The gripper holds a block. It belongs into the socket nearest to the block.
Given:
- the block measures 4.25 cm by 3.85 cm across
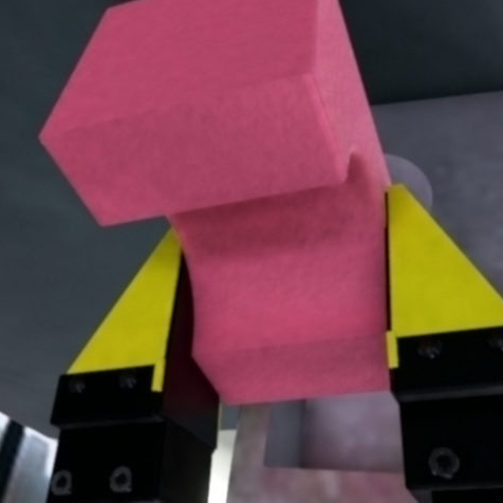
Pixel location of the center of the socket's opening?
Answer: [355, 390]
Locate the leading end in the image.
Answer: [321, 321]
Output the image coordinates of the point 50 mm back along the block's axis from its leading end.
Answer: [247, 160]
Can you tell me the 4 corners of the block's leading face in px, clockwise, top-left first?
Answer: [245, 270], [410, 245], [420, 387], [224, 405]
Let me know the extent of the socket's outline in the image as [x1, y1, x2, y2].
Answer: [262, 318, 446, 475]
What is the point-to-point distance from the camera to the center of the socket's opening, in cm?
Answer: 18.8 cm
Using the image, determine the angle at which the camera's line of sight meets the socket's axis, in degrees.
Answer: 25 deg
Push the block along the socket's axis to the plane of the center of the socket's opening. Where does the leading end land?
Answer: [349, 381]
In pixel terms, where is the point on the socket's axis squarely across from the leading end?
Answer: [327, 331]
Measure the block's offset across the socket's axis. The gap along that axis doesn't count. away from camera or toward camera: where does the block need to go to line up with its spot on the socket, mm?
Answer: toward camera, 3 mm
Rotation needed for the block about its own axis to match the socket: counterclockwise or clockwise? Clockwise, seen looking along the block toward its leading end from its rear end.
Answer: Clockwise
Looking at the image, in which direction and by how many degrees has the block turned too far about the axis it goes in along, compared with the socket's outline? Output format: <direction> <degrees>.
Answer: counterclockwise 5
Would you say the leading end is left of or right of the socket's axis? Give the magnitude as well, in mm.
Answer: 0 mm
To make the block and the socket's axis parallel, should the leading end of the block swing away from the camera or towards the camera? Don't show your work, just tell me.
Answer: Away
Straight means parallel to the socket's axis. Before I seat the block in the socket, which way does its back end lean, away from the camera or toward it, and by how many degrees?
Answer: Away from the camera, by 8 degrees.
